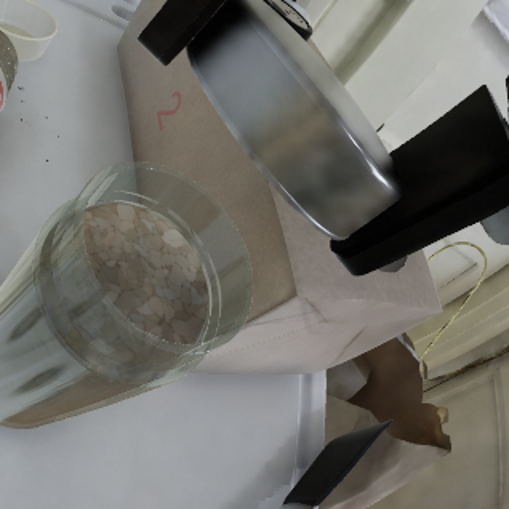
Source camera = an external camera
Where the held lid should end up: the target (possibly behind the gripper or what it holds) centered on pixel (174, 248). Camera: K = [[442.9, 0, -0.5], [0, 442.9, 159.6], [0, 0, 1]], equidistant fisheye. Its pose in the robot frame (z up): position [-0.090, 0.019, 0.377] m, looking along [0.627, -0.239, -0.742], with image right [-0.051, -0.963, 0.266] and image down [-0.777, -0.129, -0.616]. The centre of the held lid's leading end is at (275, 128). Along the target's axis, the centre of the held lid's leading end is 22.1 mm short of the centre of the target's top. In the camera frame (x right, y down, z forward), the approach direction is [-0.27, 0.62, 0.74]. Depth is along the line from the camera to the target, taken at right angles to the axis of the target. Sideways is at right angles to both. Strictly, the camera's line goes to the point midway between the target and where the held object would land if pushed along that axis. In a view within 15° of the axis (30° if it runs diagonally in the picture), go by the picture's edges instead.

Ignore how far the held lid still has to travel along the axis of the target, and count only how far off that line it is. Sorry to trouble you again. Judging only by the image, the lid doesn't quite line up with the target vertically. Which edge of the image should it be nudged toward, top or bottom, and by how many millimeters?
Bottom, 2.5 mm
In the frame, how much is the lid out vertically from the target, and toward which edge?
2.5 mm, toward the top edge
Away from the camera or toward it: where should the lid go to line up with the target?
Toward it
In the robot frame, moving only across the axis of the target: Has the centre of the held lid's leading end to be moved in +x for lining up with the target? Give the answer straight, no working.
No
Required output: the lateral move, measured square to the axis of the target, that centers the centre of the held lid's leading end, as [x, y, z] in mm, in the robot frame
[-11.1, 11.9, 0.0]
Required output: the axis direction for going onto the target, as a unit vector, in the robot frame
[0.00, 0.00, -1.00]
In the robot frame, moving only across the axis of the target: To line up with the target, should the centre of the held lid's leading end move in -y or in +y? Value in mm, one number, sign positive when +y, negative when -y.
11.9
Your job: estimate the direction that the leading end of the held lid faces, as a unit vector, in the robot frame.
[-0.01, 0.20, -0.98]
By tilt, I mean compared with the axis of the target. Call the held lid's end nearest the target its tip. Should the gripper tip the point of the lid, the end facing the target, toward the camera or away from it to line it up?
Away from it
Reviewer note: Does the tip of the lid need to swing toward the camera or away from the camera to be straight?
The tip needs to swing 10° away from the camera.
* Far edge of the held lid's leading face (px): (291, 110)
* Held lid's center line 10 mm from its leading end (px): (317, 91)
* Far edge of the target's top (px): (221, 203)
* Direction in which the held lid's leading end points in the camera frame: [-0.46, 0.59, 0.67]
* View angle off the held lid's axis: 76°
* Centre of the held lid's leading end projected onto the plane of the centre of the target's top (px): (206, 201)
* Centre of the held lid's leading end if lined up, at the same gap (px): (255, 172)
